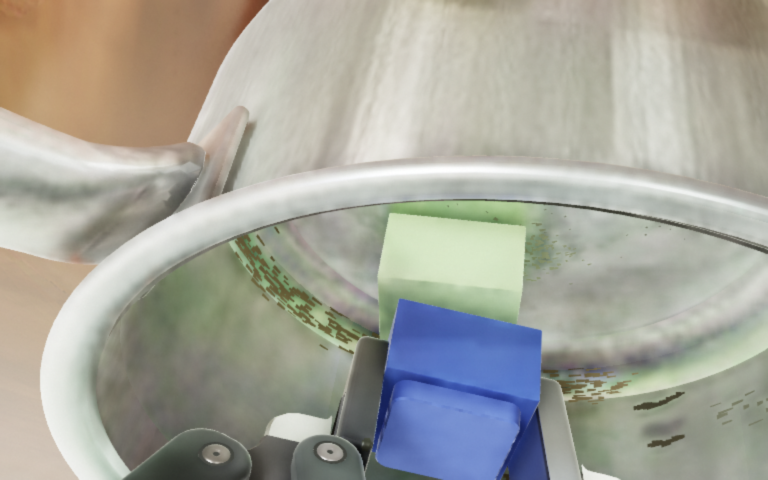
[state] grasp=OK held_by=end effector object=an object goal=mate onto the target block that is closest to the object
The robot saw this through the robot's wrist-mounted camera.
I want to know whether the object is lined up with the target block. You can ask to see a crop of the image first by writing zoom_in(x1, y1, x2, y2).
zoom_in(300, 130, 650, 480)
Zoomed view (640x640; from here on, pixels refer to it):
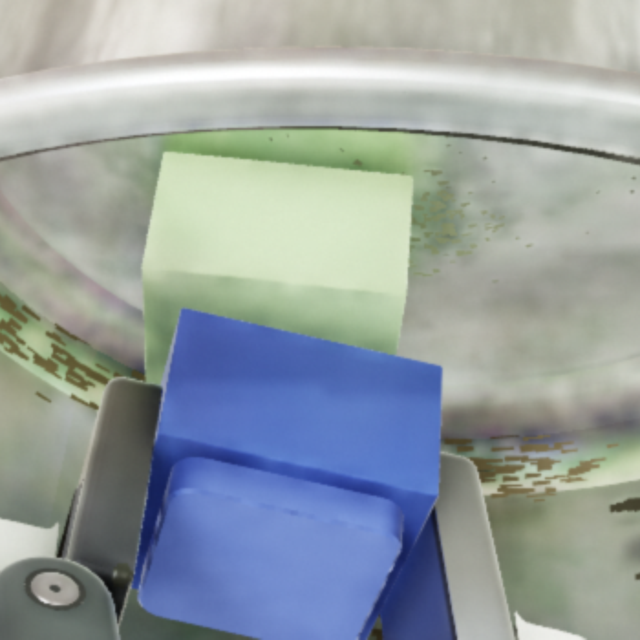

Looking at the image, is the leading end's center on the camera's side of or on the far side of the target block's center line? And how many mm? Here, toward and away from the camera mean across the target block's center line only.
3 mm to the far side

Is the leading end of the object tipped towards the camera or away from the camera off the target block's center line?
away

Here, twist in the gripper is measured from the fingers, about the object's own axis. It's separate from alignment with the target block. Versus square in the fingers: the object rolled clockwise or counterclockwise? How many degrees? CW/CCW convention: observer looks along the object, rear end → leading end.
1 deg counterclockwise

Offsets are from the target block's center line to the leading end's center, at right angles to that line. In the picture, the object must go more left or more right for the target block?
More left

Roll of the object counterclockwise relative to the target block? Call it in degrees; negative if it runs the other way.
-9

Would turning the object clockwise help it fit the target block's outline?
No.

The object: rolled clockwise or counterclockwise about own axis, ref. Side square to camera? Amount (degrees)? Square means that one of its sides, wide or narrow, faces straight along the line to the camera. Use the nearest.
8 deg clockwise
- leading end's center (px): [283, 416]
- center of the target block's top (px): [267, 359]
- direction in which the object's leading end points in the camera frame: [0.15, -0.69, 0.71]
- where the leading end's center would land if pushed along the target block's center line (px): [288, 373]
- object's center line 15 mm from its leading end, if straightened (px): [272, 521]
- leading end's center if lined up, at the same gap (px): [262, 401]
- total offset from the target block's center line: 4 mm
